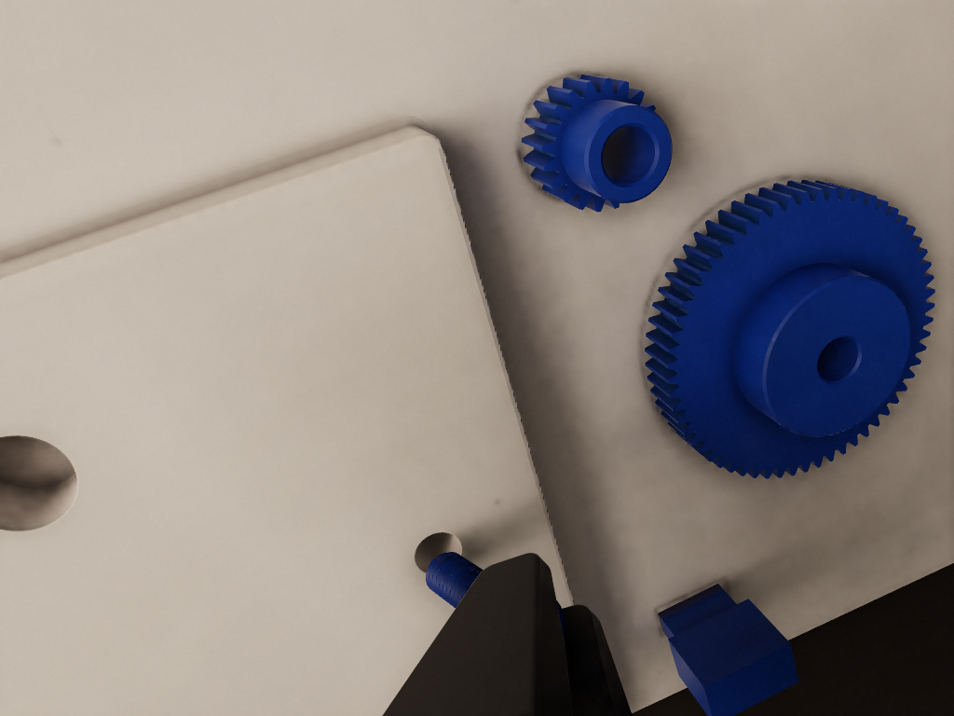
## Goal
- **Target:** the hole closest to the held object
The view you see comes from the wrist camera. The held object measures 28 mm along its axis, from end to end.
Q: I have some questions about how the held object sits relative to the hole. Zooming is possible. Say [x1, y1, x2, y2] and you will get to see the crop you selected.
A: [380, 520, 490, 630]
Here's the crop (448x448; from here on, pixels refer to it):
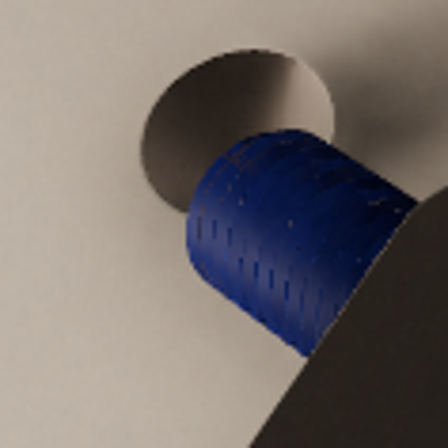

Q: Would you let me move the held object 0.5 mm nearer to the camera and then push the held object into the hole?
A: No. Swing the held object's rear end 18 degrees to the left and 5 degrees further from the camera, pivoting on its leading end. Then make that move, and guide it straight in.
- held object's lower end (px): (264, 211)
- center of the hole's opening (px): (238, 137)
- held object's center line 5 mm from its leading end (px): (320, 250)
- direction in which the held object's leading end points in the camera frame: [-0.53, -0.14, 0.84]
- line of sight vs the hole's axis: 37 degrees
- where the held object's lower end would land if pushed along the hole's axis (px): (236, 148)
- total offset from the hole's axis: 0.6 mm
